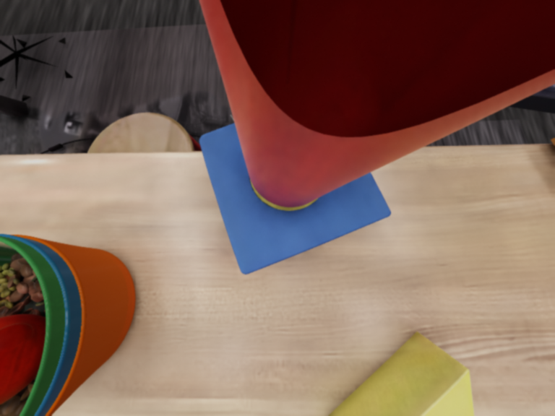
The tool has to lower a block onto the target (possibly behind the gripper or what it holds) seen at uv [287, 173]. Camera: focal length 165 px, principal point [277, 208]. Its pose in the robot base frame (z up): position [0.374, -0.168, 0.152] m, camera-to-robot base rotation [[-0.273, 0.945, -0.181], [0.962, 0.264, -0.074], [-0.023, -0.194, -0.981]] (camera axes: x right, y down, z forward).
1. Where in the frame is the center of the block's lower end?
[288, 167]

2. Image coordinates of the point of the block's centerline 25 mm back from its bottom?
[300, 137]

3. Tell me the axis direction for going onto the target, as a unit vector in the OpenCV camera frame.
[0.02, 0.19, 0.98]

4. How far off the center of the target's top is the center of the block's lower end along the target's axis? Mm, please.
5.5 mm

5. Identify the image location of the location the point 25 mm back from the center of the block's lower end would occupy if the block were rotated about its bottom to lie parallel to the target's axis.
[292, 133]

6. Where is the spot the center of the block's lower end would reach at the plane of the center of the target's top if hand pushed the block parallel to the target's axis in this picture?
[288, 172]

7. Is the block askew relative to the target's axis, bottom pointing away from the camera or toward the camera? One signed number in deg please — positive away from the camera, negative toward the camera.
3

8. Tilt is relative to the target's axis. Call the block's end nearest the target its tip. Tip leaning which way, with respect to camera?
Away from the camera.

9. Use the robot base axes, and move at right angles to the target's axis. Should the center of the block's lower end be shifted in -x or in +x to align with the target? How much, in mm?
0.3 mm +x

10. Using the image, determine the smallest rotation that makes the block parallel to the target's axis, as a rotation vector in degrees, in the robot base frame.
[7, -1, 0]

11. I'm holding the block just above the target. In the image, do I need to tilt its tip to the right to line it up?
Yes

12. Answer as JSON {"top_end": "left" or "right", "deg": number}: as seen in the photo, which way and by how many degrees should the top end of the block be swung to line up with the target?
{"top_end": "left", "deg": 6}

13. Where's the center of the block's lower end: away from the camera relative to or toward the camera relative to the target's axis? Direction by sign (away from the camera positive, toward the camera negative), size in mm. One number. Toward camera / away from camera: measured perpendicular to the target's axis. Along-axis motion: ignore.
0.2

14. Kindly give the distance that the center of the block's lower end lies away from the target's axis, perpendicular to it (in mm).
0.3
